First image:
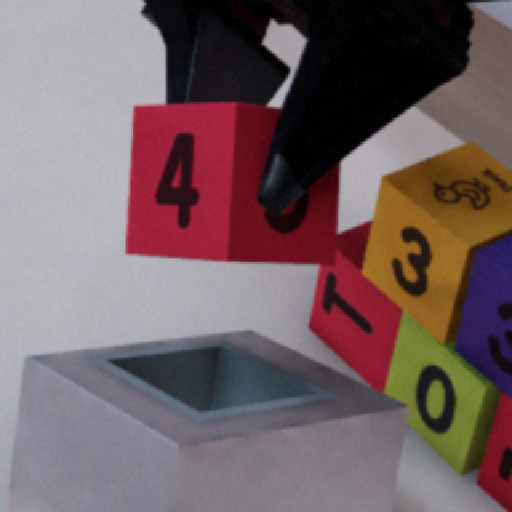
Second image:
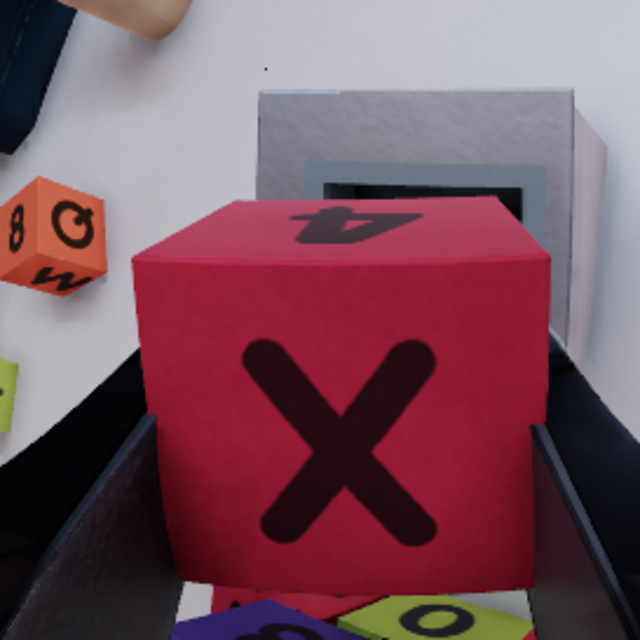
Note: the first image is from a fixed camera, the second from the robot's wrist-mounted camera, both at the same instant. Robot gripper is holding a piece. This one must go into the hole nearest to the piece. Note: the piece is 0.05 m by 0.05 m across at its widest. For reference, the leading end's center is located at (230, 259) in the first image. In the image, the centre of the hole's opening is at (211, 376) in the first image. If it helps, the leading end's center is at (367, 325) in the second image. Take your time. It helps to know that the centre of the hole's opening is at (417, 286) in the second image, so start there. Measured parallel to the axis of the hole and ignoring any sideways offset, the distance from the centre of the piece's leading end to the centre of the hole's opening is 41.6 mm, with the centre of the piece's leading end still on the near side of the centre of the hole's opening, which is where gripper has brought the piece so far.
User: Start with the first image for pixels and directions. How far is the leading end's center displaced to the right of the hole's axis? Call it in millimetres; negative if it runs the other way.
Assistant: 1
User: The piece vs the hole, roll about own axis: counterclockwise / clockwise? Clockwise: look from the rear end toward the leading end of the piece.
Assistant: counterclockwise
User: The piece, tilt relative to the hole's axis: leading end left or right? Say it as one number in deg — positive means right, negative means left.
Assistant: 5.3
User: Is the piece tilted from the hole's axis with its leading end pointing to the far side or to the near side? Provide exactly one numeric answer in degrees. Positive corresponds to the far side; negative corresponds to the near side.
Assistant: -13.2
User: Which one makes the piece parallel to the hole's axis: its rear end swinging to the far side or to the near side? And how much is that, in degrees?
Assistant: 13.2° to the near side
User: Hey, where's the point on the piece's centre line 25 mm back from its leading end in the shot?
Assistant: (234, 184)
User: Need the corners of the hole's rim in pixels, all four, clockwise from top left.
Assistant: (106, 360), (221, 345), (316, 393), (200, 412)
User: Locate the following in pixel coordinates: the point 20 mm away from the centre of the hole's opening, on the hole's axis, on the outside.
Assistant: (219, 320)
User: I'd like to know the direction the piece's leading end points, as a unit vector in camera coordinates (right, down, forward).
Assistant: [-0.05, 1.00, -0.04]
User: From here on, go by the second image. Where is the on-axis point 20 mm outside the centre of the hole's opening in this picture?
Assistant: (398, 302)
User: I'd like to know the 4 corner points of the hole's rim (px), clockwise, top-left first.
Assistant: (323, 182), (522, 187), (514, 388), (321, 370)
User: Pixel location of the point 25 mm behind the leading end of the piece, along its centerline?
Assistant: (357, 375)
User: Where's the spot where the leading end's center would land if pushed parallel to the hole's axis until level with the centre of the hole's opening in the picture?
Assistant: (415, 287)
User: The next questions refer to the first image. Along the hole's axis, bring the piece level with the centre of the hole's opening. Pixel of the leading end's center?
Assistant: (213, 377)
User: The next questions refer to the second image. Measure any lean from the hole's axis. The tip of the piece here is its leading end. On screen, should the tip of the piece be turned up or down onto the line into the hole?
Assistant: down
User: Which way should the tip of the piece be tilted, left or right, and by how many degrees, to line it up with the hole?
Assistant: Right, 13.2 degrees
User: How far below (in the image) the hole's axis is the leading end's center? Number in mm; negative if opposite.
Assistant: 0
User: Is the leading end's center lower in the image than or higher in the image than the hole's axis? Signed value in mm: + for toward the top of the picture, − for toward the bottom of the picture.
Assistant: 0
